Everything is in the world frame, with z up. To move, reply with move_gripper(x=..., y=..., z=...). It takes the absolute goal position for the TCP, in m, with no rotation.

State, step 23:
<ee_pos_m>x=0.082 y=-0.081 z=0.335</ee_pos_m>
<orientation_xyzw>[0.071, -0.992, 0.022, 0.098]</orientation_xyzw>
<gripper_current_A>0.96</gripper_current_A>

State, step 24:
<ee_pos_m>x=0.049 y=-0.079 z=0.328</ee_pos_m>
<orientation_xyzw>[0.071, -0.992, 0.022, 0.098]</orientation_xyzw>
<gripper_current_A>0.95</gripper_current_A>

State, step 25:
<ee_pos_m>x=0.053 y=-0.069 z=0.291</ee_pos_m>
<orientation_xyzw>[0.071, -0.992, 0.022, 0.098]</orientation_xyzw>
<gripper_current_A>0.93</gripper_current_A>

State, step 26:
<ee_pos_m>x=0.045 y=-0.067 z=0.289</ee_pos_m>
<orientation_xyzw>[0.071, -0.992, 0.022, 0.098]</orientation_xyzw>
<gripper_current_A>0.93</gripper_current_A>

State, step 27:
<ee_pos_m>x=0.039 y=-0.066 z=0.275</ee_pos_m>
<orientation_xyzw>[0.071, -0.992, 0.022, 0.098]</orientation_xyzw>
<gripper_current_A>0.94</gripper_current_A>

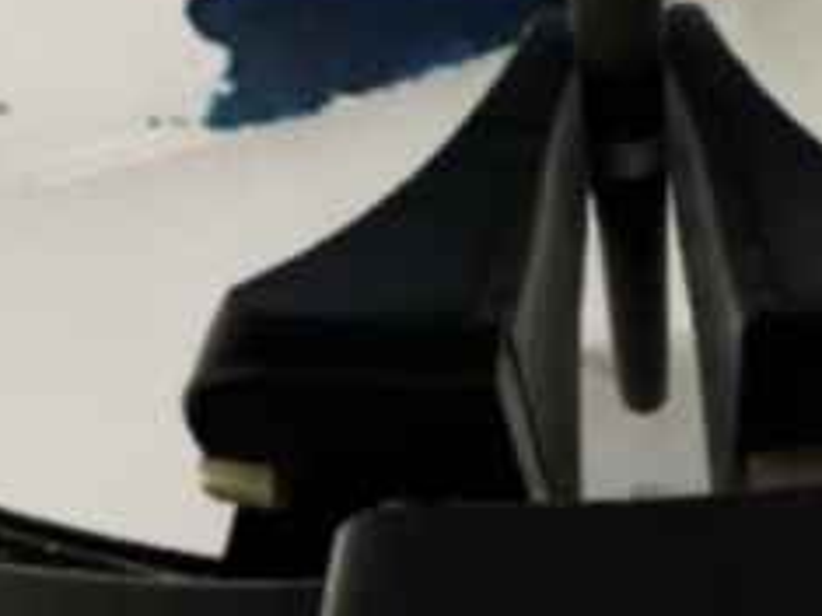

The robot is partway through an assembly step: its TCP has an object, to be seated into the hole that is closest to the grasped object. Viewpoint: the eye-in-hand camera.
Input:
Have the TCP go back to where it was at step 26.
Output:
move_gripper(x=0.045, y=-0.067, z=0.289)
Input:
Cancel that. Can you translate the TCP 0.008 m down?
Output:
move_gripper(x=0.039, y=-0.066, z=0.267)
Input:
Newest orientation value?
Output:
[0.071, -0.992, 0.022, 0.098]
